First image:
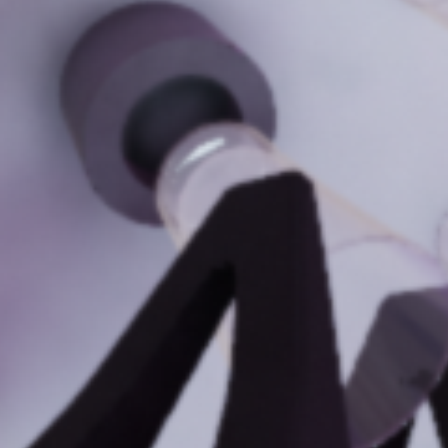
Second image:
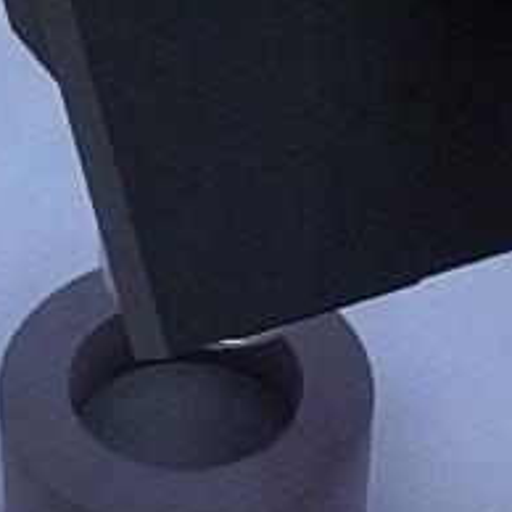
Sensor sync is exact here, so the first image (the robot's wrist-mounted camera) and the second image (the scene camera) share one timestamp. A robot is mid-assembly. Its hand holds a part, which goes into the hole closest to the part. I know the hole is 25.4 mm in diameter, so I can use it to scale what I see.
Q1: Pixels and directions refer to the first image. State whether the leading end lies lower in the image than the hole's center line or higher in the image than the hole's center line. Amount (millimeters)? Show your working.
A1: Leading end at (214,179), hole at (183,135)
Gap along the axis ≈ 15.4 mm
Pushed straight in, it lands at (191,146)
Its miss has a component of 12.3 px toward the bottom of the picture
Scale that way ≈ 4.59 px/mm
Offset = 12.3 / 4.59 = 2.7 mm
So: lower, 2.7 mm
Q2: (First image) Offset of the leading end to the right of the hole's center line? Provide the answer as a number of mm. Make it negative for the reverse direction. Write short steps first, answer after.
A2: Leading end at (214,179), hole at (183,135)
Gap along the axis ≈ 15.4 mm
Pushed straight in, it lands at (191,146)
Its miss has a component of 7.7 px to the right
Scale that way ≈ 4.83 px/mm
Offset = 7.7 / 4.83 = 1.6 mm
So: +1.6
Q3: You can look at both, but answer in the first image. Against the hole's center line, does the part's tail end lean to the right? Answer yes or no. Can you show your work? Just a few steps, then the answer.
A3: Leading end at (214,179)
50 mm back along its center line: (338,332)
If it were straight, that would be at (326,335)
The difference has a component of 13.3 px to the right
At about 6.76 px/mm, that's 13.3 / 6.76 = 2.0 mm
Its tail end leans asin(2.0 / 50) = 2° that way, so its leading end points to the left
So: yes
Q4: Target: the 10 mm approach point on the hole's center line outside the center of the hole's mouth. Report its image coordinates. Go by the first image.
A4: (198,155)
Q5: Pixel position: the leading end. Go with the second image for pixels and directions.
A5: (214,275)
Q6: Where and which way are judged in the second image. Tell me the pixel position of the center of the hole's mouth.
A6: (185,381)
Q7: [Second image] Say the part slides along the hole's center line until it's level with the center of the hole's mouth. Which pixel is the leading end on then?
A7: (213,377)
